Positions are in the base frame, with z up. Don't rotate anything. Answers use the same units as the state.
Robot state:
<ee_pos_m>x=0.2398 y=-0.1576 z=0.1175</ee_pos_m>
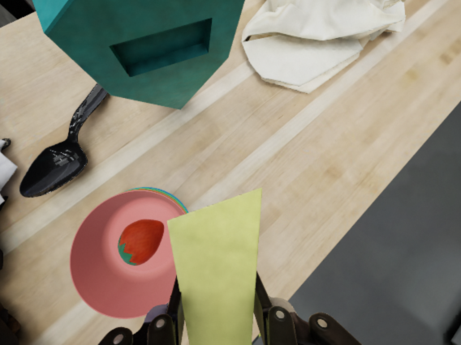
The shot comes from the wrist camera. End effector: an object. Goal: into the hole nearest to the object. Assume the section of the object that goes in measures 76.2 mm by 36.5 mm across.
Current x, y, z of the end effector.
x=0.2398 y=-0.1576 z=0.1175

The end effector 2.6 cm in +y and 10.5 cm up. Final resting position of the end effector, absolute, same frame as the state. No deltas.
x=0.2398 y=-0.1316 z=0.2225
